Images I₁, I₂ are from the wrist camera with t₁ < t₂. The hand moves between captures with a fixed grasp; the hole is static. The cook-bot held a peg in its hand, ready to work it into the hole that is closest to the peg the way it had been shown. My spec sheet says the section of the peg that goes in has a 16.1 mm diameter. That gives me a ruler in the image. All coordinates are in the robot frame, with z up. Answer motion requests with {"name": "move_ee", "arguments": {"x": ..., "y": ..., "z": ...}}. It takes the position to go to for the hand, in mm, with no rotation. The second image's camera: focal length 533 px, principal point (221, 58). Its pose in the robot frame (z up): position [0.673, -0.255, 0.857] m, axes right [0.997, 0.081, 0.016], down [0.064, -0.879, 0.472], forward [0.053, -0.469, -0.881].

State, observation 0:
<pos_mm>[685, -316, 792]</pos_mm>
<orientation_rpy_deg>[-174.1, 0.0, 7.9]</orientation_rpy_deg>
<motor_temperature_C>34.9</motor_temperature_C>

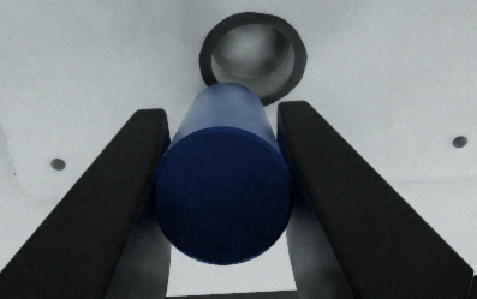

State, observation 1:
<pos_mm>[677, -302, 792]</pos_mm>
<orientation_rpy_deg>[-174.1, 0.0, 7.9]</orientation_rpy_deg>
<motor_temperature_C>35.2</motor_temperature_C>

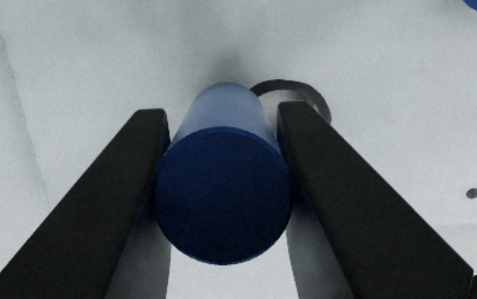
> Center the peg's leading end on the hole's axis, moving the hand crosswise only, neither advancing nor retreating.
{"name": "move_ee", "arguments": {"x": 689, "y": -305, "z": 792}}
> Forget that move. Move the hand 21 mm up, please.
{"name": "move_ee", "arguments": {"x": 677, "y": -302, "z": 813}}
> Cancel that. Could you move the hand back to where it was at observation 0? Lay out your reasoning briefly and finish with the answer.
Now at [677, -302, 792]
Move by [8, -14, 0]
x: 677 + 8 = 685
y: -302 - 14 = -316
z: 792 + 0 = 792
Final answer: {"name": "move_ee", "arguments": {"x": 685, "y": -316, "z": 792}}
